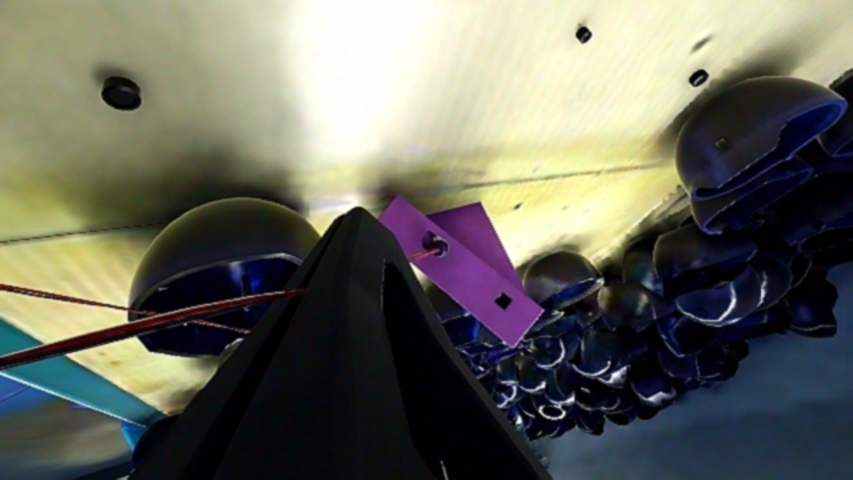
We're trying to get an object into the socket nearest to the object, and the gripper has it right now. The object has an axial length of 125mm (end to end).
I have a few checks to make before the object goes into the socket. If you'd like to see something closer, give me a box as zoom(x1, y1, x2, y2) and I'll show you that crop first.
zoom(380, 160, 520, 300)
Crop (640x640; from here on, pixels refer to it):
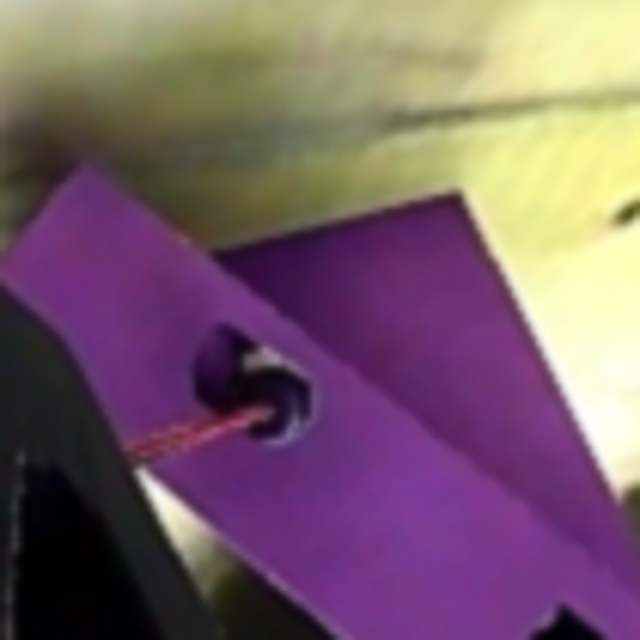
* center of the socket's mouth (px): [228, 373]
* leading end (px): [281, 396]
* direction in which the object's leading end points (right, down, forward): [0.28, -0.05, 0.96]
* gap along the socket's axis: 3.7 mm
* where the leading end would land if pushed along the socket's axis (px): [288, 404]

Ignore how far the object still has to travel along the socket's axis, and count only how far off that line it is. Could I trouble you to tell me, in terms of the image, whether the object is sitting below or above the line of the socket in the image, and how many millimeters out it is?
Below, 2.8 mm

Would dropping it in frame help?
No

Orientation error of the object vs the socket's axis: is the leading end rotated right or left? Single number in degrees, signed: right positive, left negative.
+5

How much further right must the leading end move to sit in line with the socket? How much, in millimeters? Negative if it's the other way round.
-4.9

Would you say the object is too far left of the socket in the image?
No

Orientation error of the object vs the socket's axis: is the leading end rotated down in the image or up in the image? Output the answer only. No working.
up

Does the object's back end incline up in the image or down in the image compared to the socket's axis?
down
